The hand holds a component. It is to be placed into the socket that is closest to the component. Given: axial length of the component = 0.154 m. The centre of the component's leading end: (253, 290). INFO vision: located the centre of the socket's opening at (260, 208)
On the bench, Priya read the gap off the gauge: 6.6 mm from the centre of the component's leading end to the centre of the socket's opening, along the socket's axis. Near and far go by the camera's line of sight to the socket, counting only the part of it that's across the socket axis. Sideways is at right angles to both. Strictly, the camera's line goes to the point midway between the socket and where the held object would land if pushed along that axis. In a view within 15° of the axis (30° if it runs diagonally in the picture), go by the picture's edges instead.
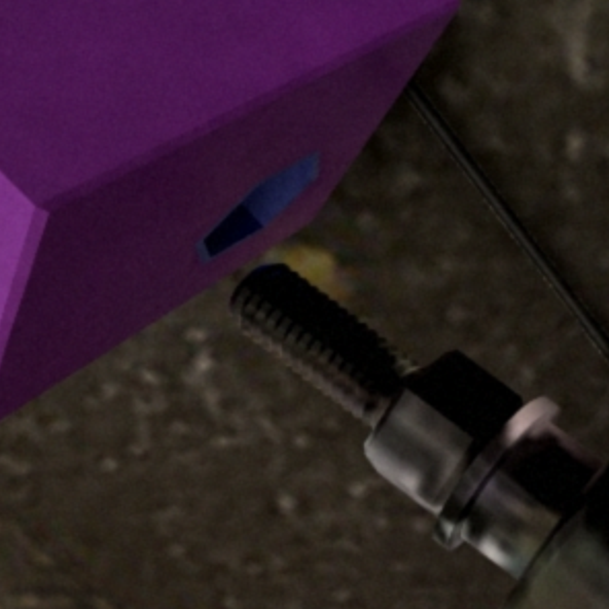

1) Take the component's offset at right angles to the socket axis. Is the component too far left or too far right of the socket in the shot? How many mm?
Left, 5.9 mm
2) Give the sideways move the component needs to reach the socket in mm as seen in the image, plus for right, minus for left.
+5.9 mm
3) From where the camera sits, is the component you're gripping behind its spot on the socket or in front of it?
In front
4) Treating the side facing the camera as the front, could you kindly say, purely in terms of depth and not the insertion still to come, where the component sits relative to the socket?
In front of it
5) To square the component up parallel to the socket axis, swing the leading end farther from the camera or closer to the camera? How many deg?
17 degrees closer
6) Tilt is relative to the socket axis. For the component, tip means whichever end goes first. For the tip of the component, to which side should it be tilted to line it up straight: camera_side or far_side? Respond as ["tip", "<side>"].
["tip", "camera_side"]
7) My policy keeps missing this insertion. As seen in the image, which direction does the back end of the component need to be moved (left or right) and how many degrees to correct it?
Left, 9 degrees
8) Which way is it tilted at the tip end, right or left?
left
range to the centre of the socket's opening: 11.3 cm
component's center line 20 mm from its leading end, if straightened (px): (403, 443)
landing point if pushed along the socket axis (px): (202, 237)
